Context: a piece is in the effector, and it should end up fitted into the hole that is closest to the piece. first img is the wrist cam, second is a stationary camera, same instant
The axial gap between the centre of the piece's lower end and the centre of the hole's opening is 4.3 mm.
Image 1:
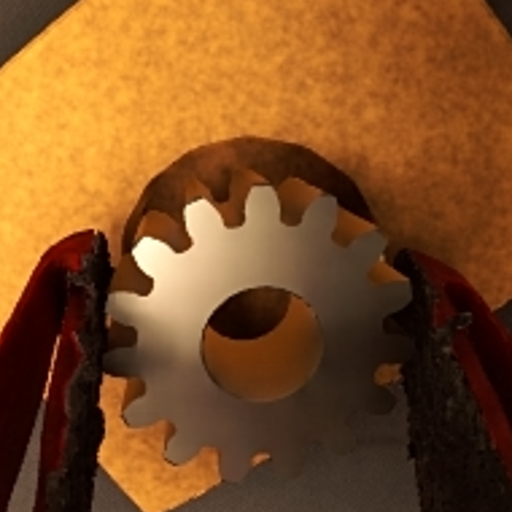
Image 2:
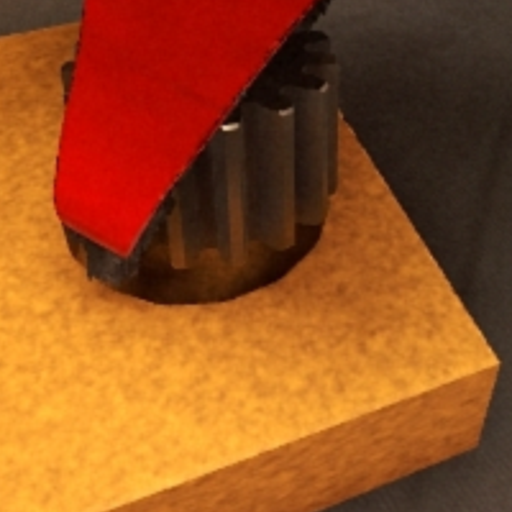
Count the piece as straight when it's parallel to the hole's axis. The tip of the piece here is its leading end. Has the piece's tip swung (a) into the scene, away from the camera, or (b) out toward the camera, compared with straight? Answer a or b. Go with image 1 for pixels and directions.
a
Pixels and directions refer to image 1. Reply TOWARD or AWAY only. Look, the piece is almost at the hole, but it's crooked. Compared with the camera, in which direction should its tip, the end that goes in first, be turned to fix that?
TOWARD
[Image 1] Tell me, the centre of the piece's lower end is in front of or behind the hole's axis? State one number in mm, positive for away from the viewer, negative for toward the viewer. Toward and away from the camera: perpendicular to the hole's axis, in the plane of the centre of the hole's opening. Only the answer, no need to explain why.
3.2
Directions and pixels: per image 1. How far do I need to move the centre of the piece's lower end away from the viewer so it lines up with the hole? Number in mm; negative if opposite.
-3.2
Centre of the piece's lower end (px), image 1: (244, 295)
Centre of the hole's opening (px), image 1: (251, 270)
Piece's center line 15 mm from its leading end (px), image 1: (254, 322)
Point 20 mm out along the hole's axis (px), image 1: (242, 310)
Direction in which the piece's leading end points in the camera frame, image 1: [-0.01, -0.02, 1.00]
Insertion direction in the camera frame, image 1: [0.15, -0.08, 0.98]
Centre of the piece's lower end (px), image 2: (211, 188)
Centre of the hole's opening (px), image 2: (197, 198)
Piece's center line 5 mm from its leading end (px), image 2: (210, 163)
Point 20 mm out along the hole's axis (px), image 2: (189, 111)
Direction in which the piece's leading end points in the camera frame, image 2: [-0.03, 0.85, 0.53]
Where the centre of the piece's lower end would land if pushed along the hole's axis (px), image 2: (213, 205)
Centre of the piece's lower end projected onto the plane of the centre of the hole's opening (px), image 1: (246, 287)
